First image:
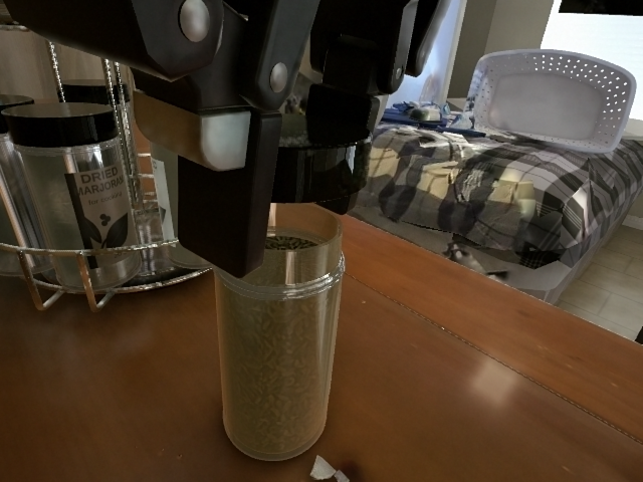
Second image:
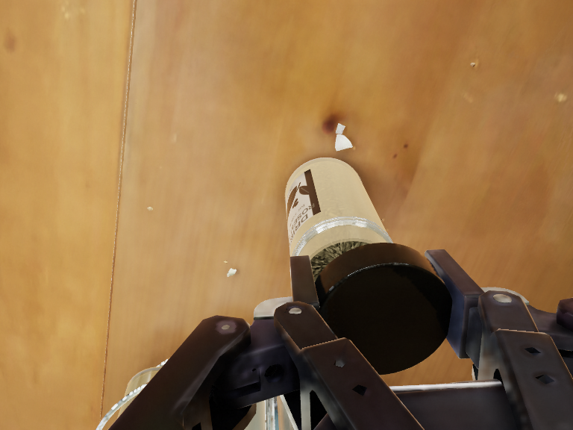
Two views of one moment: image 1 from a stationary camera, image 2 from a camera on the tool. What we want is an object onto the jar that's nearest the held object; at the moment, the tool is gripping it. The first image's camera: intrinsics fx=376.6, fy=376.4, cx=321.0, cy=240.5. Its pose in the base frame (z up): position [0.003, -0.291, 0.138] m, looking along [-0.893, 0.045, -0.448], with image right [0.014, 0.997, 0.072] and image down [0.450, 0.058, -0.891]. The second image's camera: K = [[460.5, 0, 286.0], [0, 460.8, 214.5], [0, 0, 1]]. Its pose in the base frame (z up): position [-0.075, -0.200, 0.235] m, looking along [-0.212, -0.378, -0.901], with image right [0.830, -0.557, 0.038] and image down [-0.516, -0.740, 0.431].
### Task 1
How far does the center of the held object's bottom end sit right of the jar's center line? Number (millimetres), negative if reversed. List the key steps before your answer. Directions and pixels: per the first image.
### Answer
Leading end at (286, 173), jar at (280, 222)
Gap along the axis ≈ 18.2 mm
Pushed straight on, it lands at (284, 233)
Its miss has a component of 4.1 px right
Scale that way ≈ 3.28 px/mm
Offset = 4.1 / 3.28 = 1.2 mm
=> 1.2
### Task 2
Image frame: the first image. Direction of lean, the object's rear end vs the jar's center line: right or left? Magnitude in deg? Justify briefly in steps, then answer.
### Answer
Leading end at (286, 173)
10 mm back along its center line: (286, 137)
If it were straight, that would be at (287, 137)
The difference has a component of 0.9 px left
At about 3.81 px/mm, that's 0.9 / 3.81 = 0.2 mm
Its rear end leans asin(0.2 / 10) = 1° that way, so its leading end points right
=> Left, 1 deg
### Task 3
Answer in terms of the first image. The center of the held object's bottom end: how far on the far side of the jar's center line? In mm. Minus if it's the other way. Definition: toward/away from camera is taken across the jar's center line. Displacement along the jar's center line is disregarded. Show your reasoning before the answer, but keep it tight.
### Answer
The first image: leading end at (286, 173), jar at (280, 222)
The second image: leading end at (375, 299), jar at (349, 284)
Let g be the gap along the axis, d the offset away from the first image's camera, and s the offset to the right in the first image
s ≈ 1.3 mm
In the first image it looks 13.4 mm out along the axis: 0.91 g + 0.41 d = 13.4
In the second image it looks 7.0 mm across the axis (right is positive): -0.93 d - 0.36 s = 7.0
Solving: g = 18.3 mm, d = -8.0 mm
=> -8.0
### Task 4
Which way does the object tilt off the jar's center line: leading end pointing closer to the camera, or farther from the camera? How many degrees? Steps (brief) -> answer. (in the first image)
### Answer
If it were straight, the object would be seen about 73° from end-on
It's seen about 73° from end-on
Its rear end leans 73 - 73 = 0°
=> 0 deg
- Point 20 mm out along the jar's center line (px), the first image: (282, 159)
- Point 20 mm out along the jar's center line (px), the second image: (358, 317)
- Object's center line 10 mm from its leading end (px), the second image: (382, 318)
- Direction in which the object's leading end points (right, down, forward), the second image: [-0.06, -0.44, 0.89]
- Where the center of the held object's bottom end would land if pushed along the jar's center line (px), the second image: (364, 270)
